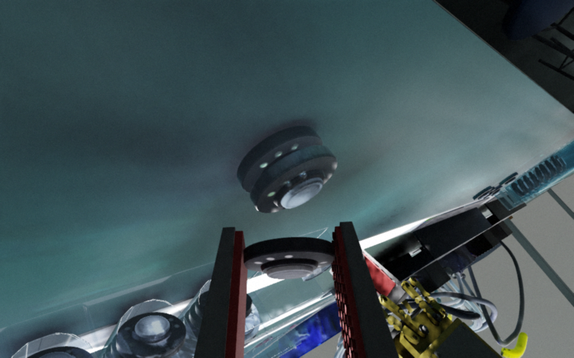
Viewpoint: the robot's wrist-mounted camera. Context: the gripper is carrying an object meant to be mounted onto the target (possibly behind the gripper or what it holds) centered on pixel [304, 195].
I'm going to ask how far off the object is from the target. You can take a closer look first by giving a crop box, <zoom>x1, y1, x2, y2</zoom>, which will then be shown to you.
<zoom>210, 180, 360, 330</zoom>
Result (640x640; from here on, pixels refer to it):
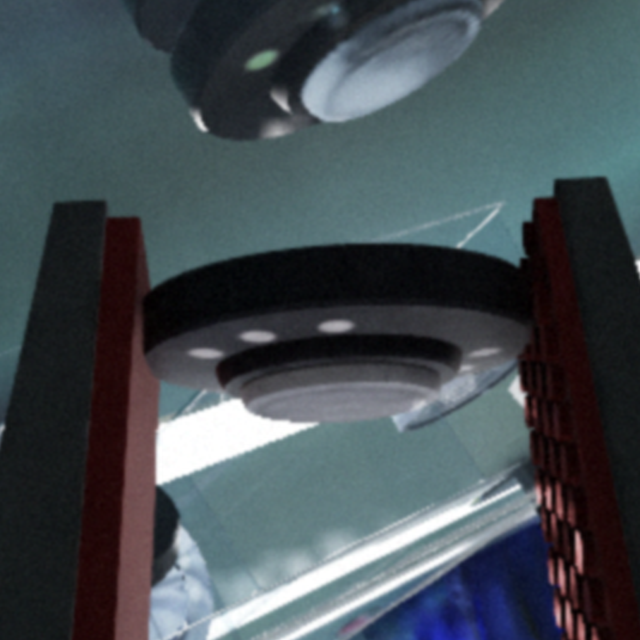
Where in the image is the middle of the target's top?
(401, 67)
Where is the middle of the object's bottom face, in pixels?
(334, 298)
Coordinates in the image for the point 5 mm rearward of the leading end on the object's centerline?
(338, 352)
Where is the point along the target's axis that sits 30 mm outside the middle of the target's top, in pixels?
(588, 361)
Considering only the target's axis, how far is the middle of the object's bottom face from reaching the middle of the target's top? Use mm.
11.9 mm
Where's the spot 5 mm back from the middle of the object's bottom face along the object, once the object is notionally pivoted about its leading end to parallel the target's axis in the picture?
(362, 345)
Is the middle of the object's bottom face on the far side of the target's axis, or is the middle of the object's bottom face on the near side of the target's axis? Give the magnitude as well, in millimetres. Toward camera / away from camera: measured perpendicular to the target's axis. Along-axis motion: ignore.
Far side, 12.0 mm
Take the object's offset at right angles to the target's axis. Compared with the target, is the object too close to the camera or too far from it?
Too far
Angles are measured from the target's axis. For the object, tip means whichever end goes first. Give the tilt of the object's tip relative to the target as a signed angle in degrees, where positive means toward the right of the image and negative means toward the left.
+26°
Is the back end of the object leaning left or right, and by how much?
Left, 26°
